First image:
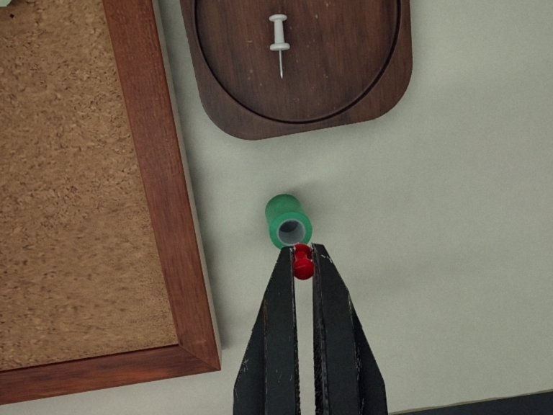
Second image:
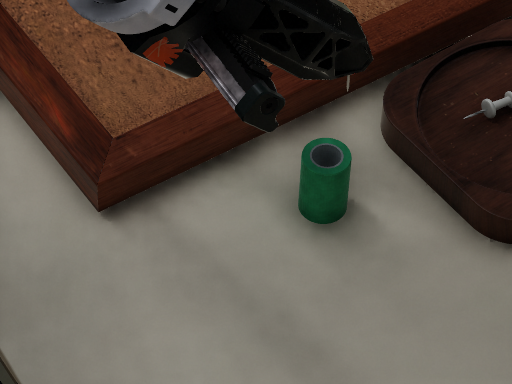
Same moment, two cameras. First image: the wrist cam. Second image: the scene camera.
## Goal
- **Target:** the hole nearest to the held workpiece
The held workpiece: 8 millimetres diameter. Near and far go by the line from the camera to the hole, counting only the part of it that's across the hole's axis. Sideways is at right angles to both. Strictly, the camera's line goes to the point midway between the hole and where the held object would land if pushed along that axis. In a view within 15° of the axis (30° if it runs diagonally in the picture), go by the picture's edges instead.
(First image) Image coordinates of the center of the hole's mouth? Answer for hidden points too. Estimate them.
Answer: (291, 232)

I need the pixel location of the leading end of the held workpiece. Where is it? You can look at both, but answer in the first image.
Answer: (297, 241)

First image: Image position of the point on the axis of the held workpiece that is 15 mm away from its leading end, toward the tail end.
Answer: (301, 258)

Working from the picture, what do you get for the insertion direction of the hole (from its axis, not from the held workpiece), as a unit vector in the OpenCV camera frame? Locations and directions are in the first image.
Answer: [-0.10, -0.30, 0.95]

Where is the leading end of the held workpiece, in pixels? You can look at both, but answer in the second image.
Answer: (347, 91)

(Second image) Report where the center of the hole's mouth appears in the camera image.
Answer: (326, 155)

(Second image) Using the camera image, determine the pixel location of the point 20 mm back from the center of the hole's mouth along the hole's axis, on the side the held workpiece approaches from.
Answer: (329, 118)

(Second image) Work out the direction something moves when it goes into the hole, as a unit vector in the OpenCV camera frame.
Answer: [-0.03, 0.66, 0.75]

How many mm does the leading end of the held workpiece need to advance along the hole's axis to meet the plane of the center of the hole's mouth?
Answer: 29 mm

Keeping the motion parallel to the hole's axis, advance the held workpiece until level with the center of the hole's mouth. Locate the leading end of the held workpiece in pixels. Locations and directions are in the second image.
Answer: (342, 146)

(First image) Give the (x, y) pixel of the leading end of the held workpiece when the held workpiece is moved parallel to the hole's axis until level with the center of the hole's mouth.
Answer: (287, 215)

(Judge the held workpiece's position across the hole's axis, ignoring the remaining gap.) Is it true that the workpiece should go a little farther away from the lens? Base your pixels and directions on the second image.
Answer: No

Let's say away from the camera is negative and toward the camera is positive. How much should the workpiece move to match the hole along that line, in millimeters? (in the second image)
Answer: +6 mm

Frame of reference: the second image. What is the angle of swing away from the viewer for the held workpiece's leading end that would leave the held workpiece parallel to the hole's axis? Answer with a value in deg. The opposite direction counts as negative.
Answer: 4
